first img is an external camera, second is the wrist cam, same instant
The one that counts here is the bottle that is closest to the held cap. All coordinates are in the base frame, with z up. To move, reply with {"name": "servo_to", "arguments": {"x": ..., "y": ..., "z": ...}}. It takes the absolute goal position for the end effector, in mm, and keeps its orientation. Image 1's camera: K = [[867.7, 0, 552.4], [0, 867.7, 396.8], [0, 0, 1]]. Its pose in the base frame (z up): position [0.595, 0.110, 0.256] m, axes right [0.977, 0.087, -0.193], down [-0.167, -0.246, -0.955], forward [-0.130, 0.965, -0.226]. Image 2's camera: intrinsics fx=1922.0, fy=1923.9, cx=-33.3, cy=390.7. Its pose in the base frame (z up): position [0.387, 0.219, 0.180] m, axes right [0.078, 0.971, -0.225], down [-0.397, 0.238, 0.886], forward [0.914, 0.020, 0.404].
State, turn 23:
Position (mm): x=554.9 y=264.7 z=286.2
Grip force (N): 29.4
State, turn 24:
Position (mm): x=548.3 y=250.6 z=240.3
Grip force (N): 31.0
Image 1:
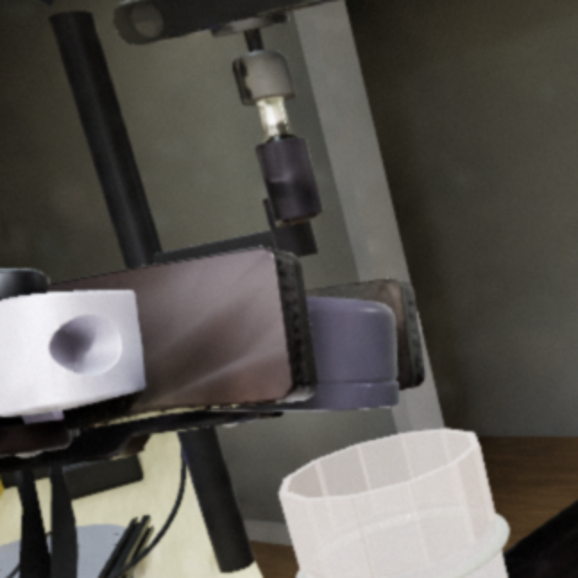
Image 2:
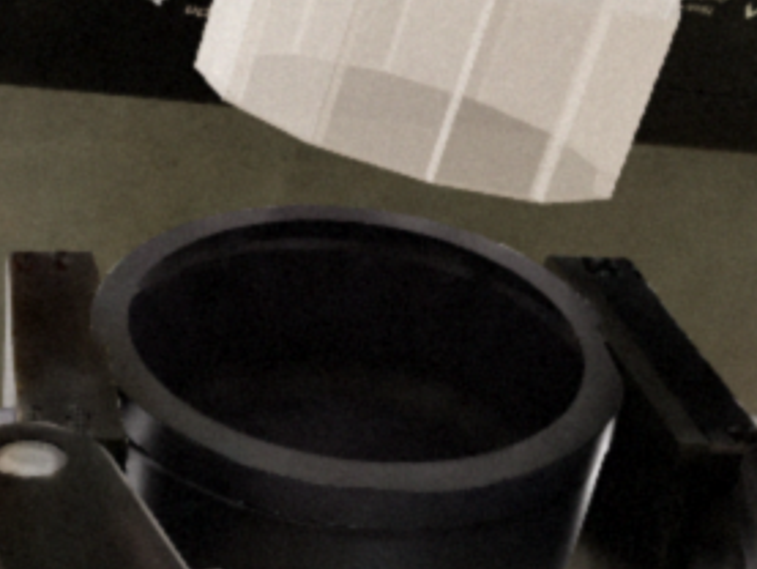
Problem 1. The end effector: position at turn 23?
x=554.9 y=264.7 z=286.2
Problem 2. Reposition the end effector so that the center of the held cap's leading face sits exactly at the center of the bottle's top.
{"name": "servo_to", "arguments": {"x": 562.9, "y": 252.2, "z": 226.7}}
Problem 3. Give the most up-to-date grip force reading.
31.0 N
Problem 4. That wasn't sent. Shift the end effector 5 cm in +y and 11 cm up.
{"name": "servo_to", "arguments": {"x": 548.3, "y": 300.6, "z": 350.3}}
